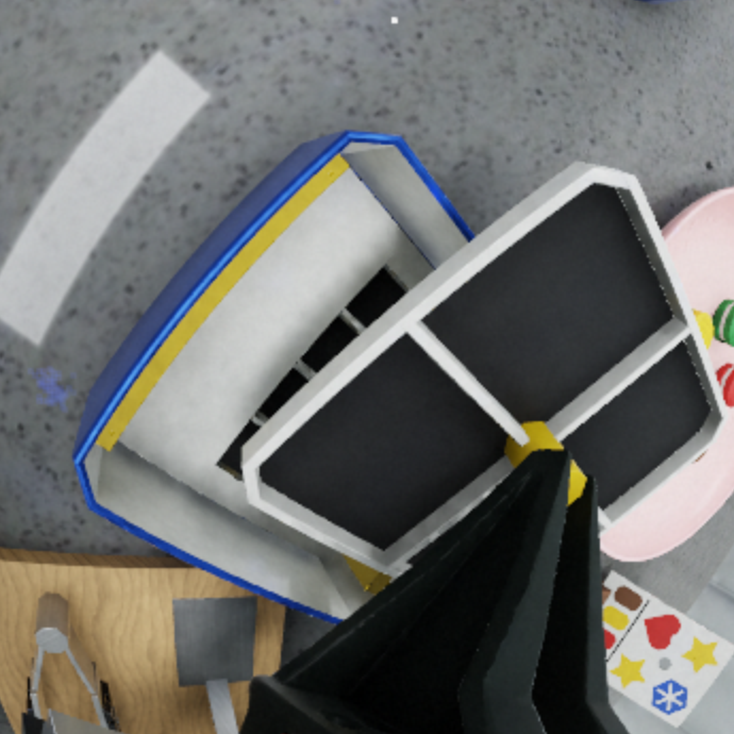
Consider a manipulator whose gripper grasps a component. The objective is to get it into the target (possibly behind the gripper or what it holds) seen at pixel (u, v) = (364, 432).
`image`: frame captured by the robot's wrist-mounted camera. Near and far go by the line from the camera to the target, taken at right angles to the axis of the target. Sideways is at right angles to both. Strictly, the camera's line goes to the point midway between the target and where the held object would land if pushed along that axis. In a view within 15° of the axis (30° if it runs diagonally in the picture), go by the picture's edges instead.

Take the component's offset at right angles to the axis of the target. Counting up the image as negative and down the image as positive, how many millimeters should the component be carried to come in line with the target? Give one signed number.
+26.8 mm

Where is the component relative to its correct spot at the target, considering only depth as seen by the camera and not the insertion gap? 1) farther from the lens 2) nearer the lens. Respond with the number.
1

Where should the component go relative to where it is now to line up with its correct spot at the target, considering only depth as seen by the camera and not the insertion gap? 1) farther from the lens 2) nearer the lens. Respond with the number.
2

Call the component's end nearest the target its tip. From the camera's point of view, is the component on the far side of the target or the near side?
The far side

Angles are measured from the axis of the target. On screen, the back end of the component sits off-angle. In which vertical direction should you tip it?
Up

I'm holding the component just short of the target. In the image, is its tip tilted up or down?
Up

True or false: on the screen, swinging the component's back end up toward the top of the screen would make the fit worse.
False
